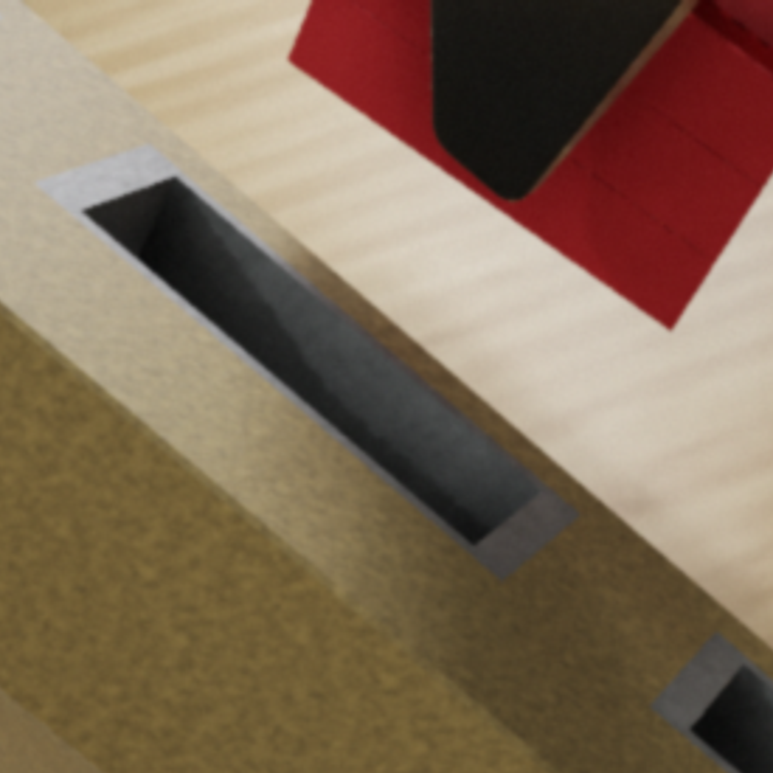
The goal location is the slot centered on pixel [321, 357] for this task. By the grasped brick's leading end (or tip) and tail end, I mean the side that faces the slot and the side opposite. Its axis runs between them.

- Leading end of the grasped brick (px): (505, 168)
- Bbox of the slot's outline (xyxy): [80, 175, 542, 546]
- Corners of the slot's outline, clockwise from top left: (80, 210), (175, 175), (542, 491), (473, 546)
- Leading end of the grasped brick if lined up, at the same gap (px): (393, 228)
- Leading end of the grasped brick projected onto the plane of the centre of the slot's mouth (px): (436, 288)
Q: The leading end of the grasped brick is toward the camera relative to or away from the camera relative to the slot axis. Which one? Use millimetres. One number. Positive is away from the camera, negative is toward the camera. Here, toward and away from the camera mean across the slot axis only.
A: 28.1
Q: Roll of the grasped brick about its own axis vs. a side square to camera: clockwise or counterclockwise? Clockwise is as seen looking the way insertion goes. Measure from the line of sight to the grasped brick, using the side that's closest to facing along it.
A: Clockwise
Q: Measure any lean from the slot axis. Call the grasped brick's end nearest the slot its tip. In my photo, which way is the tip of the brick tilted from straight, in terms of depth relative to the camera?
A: Away from the camera
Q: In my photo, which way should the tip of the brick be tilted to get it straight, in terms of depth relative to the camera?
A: Toward the camera
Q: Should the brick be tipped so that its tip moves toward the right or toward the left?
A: Its tip should move toward the left.
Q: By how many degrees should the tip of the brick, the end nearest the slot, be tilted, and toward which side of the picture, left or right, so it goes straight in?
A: 2° to the left
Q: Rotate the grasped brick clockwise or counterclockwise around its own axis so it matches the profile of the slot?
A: Clockwise
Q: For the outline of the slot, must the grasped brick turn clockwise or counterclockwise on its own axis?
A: Clockwise
